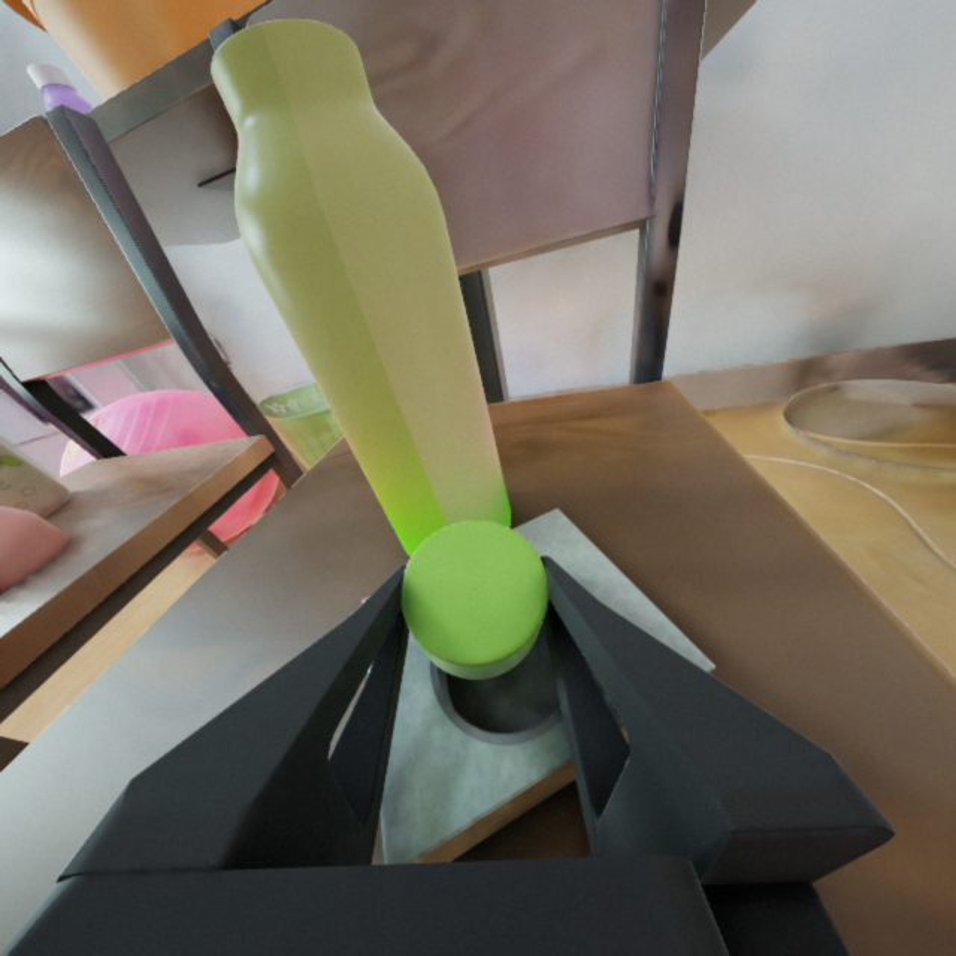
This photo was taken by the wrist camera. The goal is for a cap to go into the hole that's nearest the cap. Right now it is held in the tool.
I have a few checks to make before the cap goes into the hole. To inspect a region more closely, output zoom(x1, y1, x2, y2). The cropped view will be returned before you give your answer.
zoom(300, 540, 630, 870)
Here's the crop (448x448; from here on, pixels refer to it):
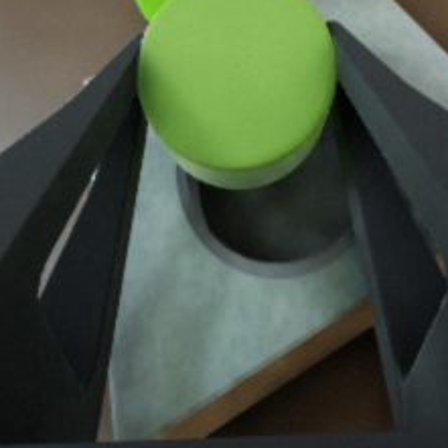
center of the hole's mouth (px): [274, 144]
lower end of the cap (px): [239, 87]
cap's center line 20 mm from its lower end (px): [236, 57]
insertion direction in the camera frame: [0.21, 0.78, 0.59]
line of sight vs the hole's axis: 25°
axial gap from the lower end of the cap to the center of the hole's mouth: 9 mm
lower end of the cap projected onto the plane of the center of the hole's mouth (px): [246, 104]
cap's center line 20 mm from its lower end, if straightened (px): [222, 44]
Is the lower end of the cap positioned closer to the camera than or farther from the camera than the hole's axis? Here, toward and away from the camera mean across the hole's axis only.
farther
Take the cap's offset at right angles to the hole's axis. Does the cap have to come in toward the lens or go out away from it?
in
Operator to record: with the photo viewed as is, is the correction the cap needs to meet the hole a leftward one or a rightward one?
Rightward
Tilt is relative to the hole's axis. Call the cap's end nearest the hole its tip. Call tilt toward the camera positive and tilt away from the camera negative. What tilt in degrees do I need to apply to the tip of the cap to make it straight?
+13°
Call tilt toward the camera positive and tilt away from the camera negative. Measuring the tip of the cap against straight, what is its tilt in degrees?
-13°
